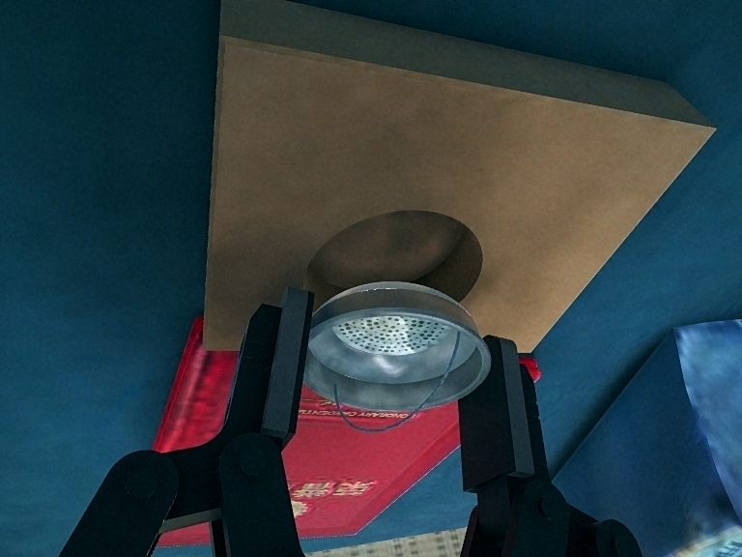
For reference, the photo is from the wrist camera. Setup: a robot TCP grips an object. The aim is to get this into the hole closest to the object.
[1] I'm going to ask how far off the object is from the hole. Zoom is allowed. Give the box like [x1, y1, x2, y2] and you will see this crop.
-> [250, 150, 590, 490]
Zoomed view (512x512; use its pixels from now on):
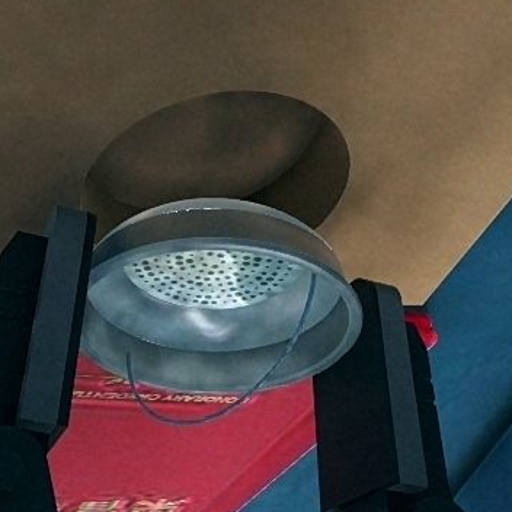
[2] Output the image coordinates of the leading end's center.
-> [212, 259]
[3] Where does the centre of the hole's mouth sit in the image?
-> [217, 195]
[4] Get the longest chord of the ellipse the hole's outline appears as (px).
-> 275 px
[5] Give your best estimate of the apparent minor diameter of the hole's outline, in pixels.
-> 177 px
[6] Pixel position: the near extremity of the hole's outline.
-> [193, 97]
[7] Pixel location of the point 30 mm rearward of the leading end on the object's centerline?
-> [212, 411]
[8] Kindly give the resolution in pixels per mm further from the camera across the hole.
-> 3.4
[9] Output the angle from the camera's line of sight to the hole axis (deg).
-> 50°
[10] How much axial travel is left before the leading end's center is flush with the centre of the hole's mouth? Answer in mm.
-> 10.8 mm
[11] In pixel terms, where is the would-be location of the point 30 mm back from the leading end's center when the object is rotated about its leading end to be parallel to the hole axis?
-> [248, 406]
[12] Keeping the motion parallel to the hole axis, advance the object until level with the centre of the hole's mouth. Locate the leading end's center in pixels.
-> [201, 215]
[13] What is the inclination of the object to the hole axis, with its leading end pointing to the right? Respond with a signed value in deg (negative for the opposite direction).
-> 11
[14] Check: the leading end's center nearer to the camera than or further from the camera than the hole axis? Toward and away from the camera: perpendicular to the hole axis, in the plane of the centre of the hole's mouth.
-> further
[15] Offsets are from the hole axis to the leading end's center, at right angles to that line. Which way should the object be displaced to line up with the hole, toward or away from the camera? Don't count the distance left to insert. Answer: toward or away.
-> toward
